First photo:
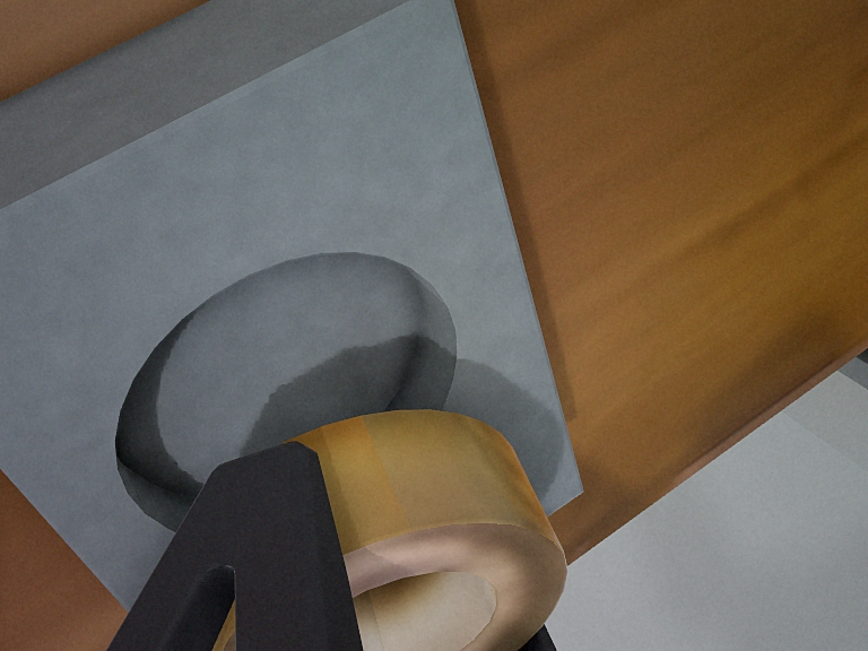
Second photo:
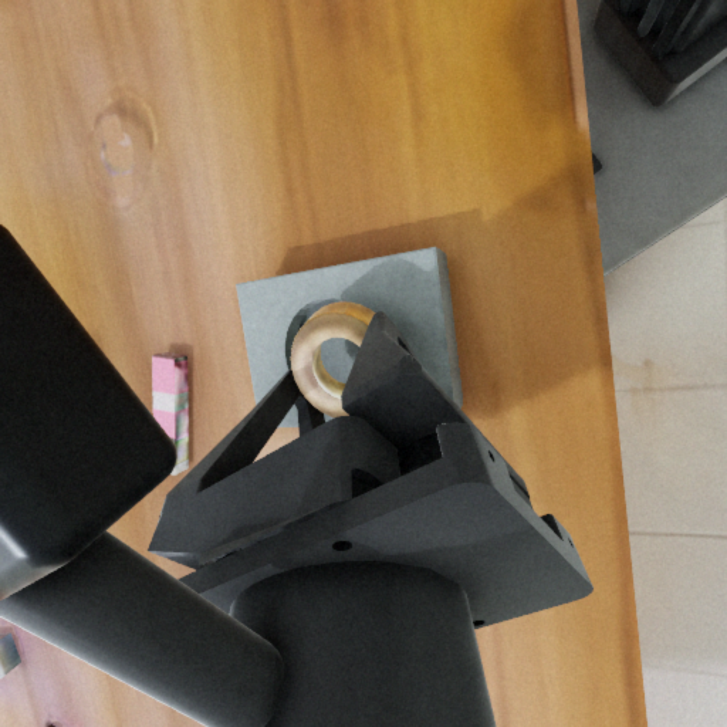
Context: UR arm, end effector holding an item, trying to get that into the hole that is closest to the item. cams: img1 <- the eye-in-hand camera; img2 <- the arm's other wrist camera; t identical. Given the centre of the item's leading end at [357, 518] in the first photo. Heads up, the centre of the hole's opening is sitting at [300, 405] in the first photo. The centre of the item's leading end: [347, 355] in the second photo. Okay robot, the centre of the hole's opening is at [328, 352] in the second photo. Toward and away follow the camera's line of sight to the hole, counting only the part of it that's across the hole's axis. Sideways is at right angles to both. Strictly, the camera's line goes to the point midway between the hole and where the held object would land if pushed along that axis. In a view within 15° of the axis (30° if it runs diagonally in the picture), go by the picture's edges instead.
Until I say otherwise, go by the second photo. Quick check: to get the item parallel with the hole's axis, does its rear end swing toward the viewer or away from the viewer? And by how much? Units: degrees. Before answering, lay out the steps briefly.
Leading end at [347, 355]
10 mm back along its center line: [342, 364]
If it were straight, that would be at [338, 358]
The difference has a component of 1.3 px toward the viewer
At about 2.27 px/mm, that's 1.3 / 2.27 = 0.6 mm
Its rear end leans asin(0.6 / 10) = 3° that way, so its leading end points away from the viewer
So: 3° away

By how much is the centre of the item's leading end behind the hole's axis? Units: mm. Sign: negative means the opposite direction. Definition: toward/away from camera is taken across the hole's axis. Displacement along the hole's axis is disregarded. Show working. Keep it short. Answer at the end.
The second photo: leading end at [347, 355], hole at [328, 352]
The first photo: leading end at [357, 518], hole at [300, 405]
Let g be the gap along the axis, d the offset away from the second photo's camera, and s the offset downward in the second photo
s ≈ 3.9 mm
In the second photo it looks -7.5 mm out along the axis: 0.42 g + 0.91 d - 0.02 s = -7.5
In the first photo it looks 17.1 mm out along the axis: 0.66 g - 0.75 d + 0.06 s = 17.1
Solving: g = 10.7 mm, d = -13.1 mm
So: -13.1

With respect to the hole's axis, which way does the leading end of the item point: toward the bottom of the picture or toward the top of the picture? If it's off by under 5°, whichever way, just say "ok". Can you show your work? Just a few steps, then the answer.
Leading end at [347, 355]
10 mm back along its center line: [342, 364]
If it were straight, that would be at [338, 358]
The difference has a component of 6.5 px toward the bottom of the picture
At about 2.47 px/mm, that's 6.5 / 2.47 = 2.6 mm
Its rear end leans asin(2.6 / 10) = 15° that way, so its leading end points toward the top of the picture
So: up
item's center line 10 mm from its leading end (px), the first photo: [375, 580]
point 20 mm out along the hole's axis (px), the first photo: [364, 493]
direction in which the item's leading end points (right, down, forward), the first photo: [-0.30, -0.65, 0.70]
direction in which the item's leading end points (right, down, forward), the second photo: [0.18, -0.37, 0.91]
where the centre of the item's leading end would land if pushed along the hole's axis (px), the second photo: [356, 352]
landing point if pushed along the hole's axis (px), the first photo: [325, 473]

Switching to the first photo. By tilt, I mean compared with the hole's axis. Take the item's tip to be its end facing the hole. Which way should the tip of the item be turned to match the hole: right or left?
Left

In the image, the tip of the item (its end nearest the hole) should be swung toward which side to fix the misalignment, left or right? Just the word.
left
